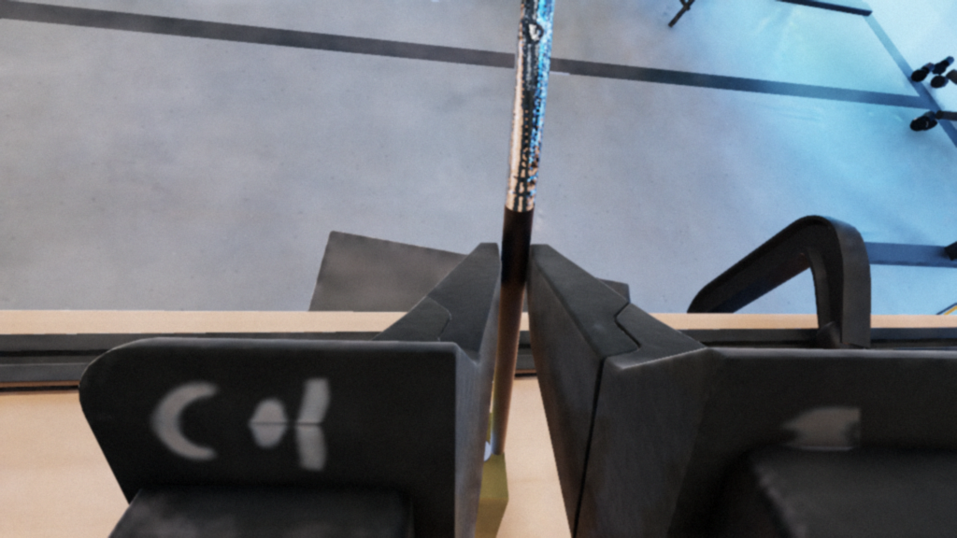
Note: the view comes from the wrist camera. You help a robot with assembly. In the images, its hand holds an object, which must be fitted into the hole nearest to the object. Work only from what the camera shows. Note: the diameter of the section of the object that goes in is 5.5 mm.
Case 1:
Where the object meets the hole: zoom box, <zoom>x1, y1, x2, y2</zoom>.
<zoom>430, 380, 540, 490</zoom>
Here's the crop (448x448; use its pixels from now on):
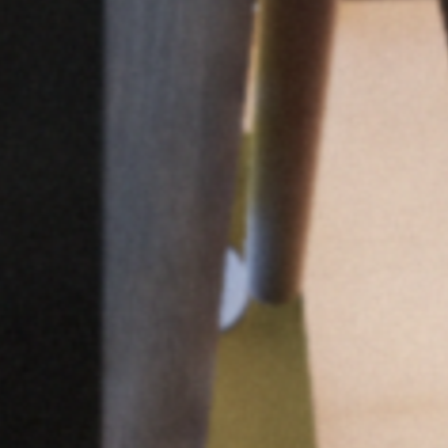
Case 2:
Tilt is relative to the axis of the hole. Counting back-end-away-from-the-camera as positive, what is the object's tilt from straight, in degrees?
-2 degrees
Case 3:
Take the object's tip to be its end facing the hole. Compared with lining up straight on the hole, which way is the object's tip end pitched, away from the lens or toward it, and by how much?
Away from the lens, 2°
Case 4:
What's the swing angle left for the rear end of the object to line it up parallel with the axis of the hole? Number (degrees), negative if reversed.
-4
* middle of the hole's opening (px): x=195, y=283
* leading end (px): x=273, y=284
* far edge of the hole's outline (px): x=207, y=236
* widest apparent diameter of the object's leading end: 59 px
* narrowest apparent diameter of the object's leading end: 55 px
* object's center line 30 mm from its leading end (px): x=290, y=94
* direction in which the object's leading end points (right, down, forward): [-0.02, 0.72, 0.70]
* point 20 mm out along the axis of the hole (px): x=219, y=162
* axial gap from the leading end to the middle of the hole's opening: 2.4 mm
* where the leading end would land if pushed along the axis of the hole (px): x=270, y=297
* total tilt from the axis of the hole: 5°
